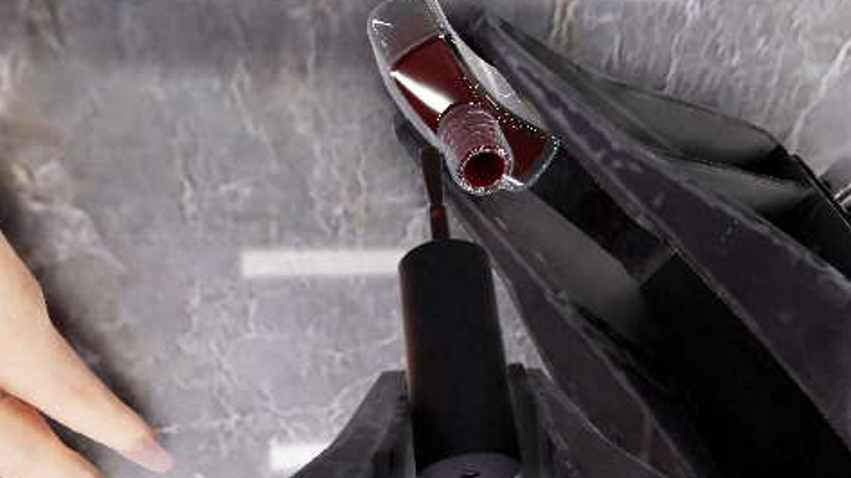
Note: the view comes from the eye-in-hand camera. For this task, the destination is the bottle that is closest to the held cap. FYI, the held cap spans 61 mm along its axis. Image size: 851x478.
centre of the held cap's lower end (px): (429, 150)
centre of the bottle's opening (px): (484, 169)
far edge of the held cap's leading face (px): (432, 157)
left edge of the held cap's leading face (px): (418, 152)
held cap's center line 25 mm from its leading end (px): (443, 266)
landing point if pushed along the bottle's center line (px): (428, 146)
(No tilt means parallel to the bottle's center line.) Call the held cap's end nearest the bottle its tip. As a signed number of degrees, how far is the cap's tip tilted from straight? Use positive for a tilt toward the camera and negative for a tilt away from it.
+14°
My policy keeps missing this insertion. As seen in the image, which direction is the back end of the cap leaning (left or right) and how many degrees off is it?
Left, 8 degrees
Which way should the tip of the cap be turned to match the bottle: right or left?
Left
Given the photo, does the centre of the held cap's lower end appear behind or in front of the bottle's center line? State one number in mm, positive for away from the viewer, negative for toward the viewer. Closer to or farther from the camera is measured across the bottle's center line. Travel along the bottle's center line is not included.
-9
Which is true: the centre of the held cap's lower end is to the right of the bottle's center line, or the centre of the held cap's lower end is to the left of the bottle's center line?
left
